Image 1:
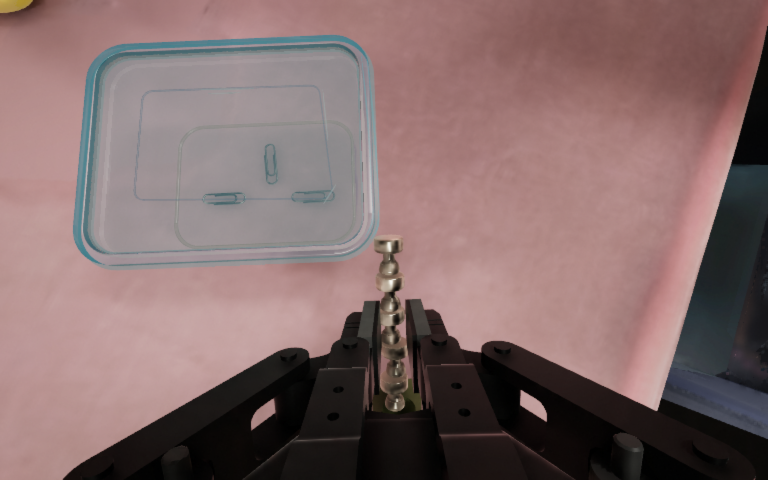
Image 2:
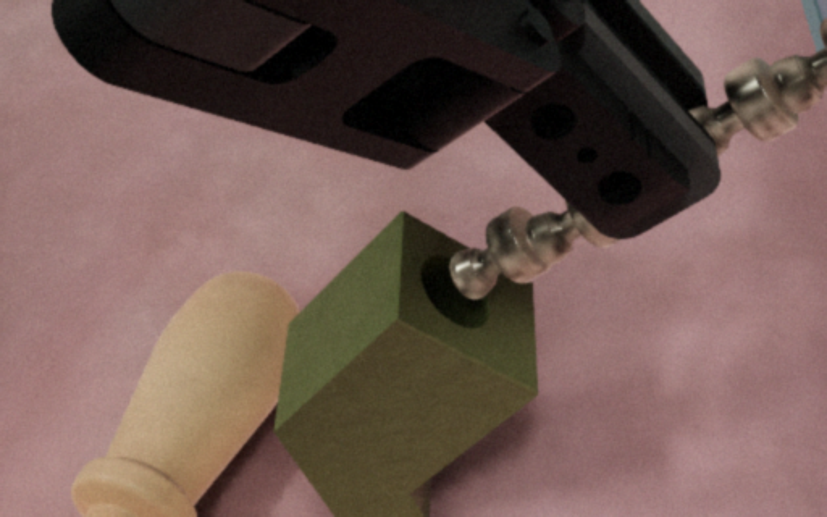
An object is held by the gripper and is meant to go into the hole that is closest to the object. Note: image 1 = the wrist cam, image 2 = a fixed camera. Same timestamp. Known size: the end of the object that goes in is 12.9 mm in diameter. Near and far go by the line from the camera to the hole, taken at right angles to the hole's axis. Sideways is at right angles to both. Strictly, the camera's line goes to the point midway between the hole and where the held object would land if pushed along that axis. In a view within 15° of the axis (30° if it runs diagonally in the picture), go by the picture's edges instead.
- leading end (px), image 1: x=395, y=406
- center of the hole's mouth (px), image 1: x=398, y=409
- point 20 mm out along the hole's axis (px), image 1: x=398, y=376
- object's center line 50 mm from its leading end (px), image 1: x=391, y=306
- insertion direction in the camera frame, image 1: [0.04, 0.92, 0.39]
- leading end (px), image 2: x=461, y=279
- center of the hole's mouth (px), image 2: x=455, y=291
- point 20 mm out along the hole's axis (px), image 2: x=526, y=227
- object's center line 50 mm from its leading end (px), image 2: x=696, y=140
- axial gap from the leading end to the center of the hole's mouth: 1.5 mm
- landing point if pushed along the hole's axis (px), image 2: x=456, y=284
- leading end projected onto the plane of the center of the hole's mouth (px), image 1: x=395, y=409
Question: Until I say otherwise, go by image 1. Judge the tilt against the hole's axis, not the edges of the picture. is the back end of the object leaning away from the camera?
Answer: yes
